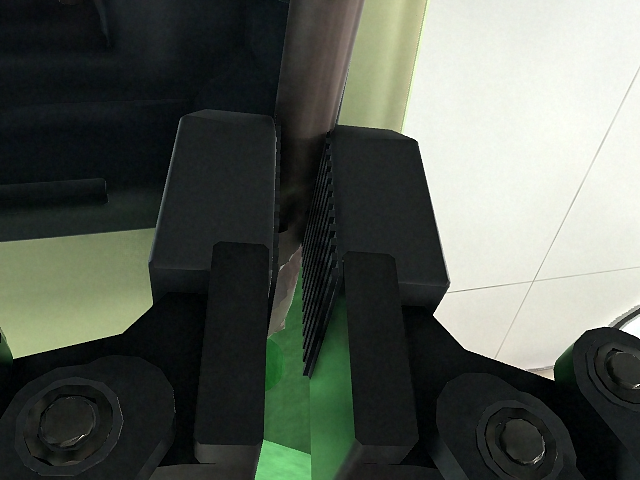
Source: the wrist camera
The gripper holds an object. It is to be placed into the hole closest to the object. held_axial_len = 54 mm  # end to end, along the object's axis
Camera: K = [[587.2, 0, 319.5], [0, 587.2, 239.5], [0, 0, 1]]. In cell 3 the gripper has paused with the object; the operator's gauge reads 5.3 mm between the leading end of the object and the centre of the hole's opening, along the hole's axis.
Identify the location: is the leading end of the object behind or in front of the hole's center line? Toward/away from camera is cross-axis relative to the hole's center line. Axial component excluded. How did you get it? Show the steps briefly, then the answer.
Leading end at (264, 332), hole at (248, 363)
Gap along the axis ≈ 5.3 mm
Pushed straight in, it lands at (262, 353)
Its miss has a component of 9.9 px away from the viewer
Scale that way ≈ 5.87 px/mm
Offset = 9.9 / 5.87 = 1.7 mm
Answer: behind
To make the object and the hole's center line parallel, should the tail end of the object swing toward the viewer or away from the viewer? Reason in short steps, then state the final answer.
Leading end at (264, 332)
30 mm back along its center line: (292, 181)
If it were straight, that would be at (273, 162)
The difference has a component of 16.5 px toward the viewer
At about 6.12 px/mm, that's 16.5 / 6.12 = 2.7 mm
Its tail end leans asin(2.7 / 30) = 5° that way, so its leading end points away from the viewer
Answer: away
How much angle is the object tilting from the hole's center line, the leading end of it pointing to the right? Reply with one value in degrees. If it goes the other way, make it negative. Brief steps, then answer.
Leading end at (264, 332)
30 mm back along its center line: (292, 181)
If it were straight, that would be at (273, 162)
The difference has a component of 18.9 px to the right
At about 9.74 px/mm, that's 18.9 / 9.74 = 1.9 mm
Its tail end leans asin(1.9 / 30) = 4° that way, so its leading end points to the left
Answer: -4
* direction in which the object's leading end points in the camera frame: [-0.17, 0.63, 0.76]
